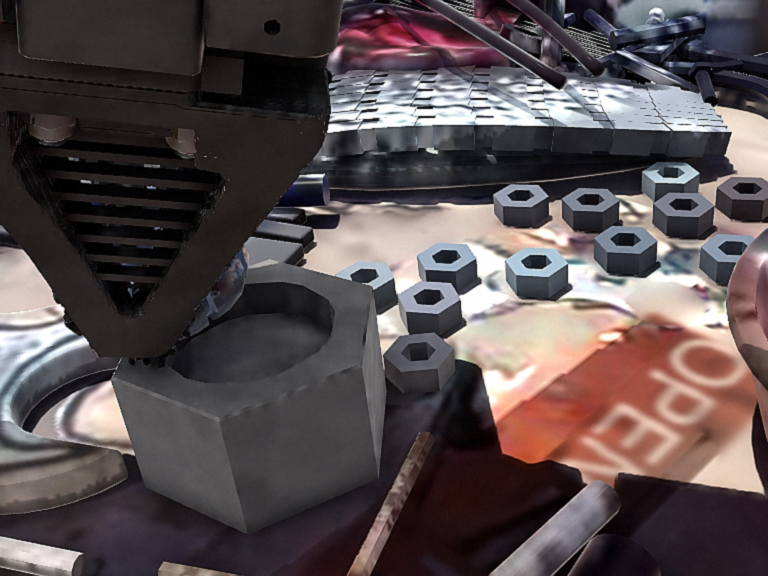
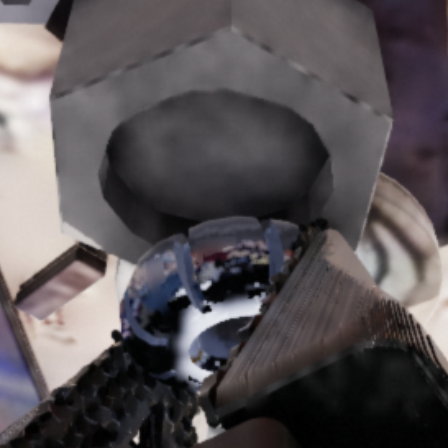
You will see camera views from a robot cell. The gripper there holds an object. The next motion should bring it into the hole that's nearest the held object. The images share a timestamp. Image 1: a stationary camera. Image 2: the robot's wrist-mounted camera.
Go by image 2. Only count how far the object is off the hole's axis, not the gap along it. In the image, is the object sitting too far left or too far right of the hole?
Right
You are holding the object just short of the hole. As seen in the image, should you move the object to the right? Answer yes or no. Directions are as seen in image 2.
No
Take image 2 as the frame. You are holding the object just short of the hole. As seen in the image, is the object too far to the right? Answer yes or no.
Yes
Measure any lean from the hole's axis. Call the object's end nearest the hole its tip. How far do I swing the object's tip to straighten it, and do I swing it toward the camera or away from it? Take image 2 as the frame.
3°, away from the camera
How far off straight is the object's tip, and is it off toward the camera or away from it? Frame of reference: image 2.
3°, toward the camera
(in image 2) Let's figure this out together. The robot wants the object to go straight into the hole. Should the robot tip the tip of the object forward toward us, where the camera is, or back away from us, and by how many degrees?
Back away from us, 3 degrees.
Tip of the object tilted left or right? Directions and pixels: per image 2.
Left
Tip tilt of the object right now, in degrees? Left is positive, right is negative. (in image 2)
+10°
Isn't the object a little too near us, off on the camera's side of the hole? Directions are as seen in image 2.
No
